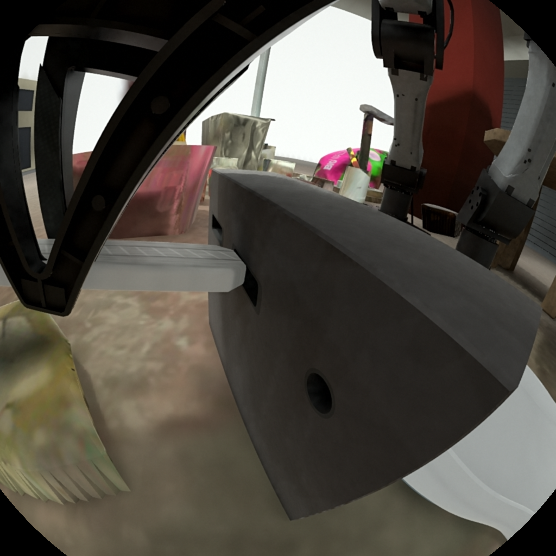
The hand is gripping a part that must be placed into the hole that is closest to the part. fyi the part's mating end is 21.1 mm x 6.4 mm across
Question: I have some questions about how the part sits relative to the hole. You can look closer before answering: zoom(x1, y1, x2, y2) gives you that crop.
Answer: zoom(70, 180, 320, 430)
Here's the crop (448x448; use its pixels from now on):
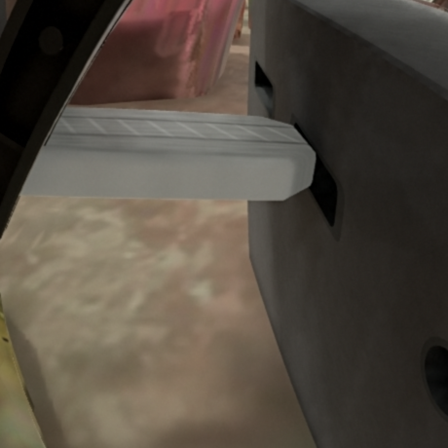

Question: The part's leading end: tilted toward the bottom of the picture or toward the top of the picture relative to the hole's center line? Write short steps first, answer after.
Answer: Leading end at [303, 155]
30 mm back along its center line: [107, 147]
If it were straight, that would be at [109, 172]
The difference has a component of 24.6 px toward the top of the picture
At about 6.99 px/mm, that's 24.6 / 6.99 = 3.5 mm
Its rear end leans asin(3.5 / 30) = 7° that way, so its leading end points toward the bottom of the picture
So: Down

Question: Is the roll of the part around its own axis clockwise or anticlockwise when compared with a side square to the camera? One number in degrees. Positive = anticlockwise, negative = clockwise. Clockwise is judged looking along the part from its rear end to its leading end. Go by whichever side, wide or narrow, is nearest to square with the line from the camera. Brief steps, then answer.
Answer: Across its leading end, its midline runs from [300, 173] to [306, 135]
Square to the camera, that would run from [302, 175] to [304, 134]
So it's rolled about 20° clockwise
So: -20

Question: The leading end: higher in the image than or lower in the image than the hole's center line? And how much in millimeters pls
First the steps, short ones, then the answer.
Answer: Leading end at [303, 155], hole at [311, 169]
Gap along the axis ≈ 0.6 mm
Pushed straight in, it lands at [306, 154]
Its miss has a component of 15.1 px toward the top of the picture
Scale that way ≈ 6.47 px/mm
Offset = 15.1 / 6.47 = 2.3 mm
So: 2.3 mm higher

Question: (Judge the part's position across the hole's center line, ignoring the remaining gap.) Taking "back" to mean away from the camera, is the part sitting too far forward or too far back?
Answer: too far back

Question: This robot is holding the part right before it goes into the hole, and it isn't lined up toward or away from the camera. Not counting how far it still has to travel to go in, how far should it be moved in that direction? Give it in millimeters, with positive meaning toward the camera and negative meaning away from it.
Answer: +2.0 mm

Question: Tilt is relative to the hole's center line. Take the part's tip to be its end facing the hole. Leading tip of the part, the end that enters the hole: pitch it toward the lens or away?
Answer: Toward the lens

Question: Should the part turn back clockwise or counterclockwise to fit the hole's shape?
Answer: clockwise

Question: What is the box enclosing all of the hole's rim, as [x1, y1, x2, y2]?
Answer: [292, 119, 338, 231]

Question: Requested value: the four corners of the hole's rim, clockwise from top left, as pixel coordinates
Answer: [294, 119], [338, 186], [333, 231], [292, 157]

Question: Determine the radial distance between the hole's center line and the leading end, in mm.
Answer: 3.1
